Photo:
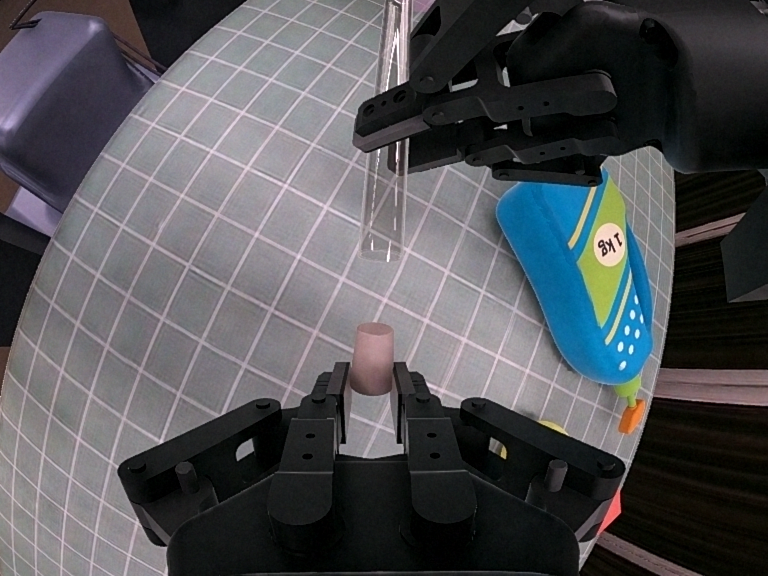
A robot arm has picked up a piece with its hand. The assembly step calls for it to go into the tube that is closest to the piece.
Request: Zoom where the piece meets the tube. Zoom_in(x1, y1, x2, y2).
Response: zoom_in(260, 170, 460, 370)
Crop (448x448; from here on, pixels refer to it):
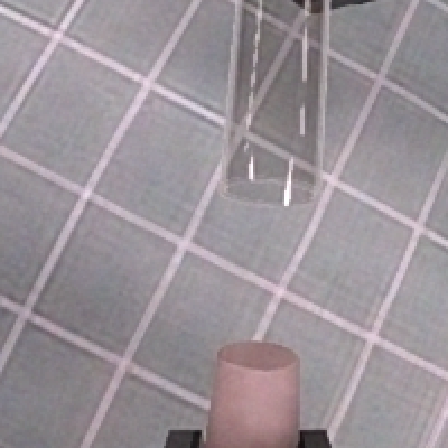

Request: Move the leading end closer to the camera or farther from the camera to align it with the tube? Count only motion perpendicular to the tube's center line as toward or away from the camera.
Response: Closer

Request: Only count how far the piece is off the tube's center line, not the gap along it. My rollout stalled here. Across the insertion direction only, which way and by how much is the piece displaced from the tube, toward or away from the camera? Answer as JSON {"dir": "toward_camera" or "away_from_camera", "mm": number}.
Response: {"dir": "away_from_camera", "mm": 4}

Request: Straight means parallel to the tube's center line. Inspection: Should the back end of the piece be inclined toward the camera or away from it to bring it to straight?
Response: The back end should be inclined 23° toward the camera.

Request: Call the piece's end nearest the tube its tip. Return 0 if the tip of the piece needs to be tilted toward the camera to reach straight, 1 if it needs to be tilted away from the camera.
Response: 1

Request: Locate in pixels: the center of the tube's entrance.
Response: (269, 196)

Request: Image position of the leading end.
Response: (258, 354)

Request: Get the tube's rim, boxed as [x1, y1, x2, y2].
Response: [224, 183, 314, 207]

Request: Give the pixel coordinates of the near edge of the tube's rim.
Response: (270, 184)

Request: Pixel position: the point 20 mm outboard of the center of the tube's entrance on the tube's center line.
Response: (262, 303)

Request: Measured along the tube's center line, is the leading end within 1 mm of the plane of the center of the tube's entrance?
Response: No

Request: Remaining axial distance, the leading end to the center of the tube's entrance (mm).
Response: 29 mm

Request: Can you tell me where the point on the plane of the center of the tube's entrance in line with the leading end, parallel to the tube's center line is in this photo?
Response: (269, 201)
